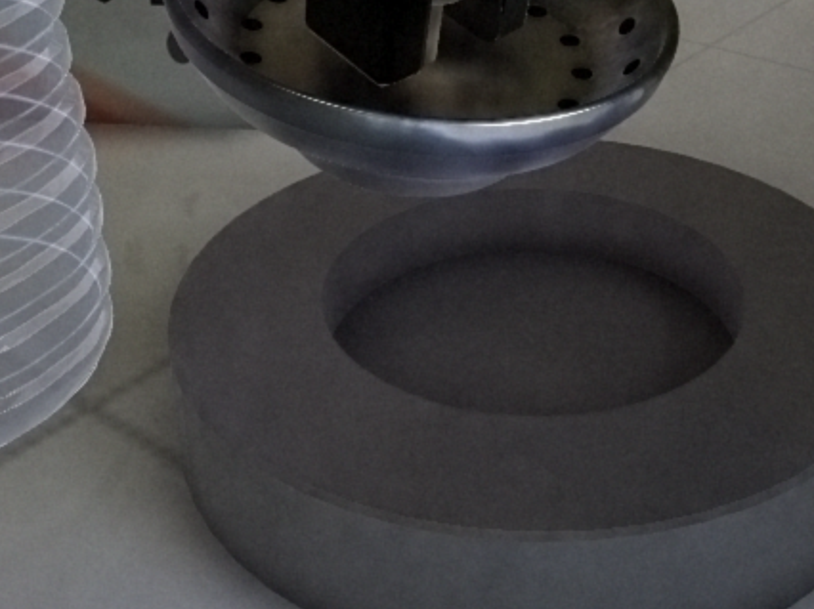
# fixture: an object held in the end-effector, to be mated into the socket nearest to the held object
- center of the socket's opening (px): [531, 285]
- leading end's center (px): [407, 125]
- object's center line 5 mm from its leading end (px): [410, 99]
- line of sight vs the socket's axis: 59°
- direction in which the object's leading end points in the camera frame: [-0.12, 0.86, 0.49]
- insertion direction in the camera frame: [0.02, 0.93, 0.36]
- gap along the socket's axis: 32 mm
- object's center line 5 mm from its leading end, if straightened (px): [406, 97]
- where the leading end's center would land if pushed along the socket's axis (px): [412, 296]
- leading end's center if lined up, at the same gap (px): [532, 115]
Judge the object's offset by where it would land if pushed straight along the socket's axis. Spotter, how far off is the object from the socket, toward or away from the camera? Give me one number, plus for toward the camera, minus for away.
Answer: +3 mm
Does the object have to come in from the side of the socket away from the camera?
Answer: No
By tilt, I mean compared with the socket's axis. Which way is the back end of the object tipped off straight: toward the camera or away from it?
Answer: The back end is tipped toward the camera.
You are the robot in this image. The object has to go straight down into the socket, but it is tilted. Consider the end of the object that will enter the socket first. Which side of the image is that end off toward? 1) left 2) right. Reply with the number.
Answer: 1
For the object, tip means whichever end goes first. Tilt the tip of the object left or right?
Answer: Right
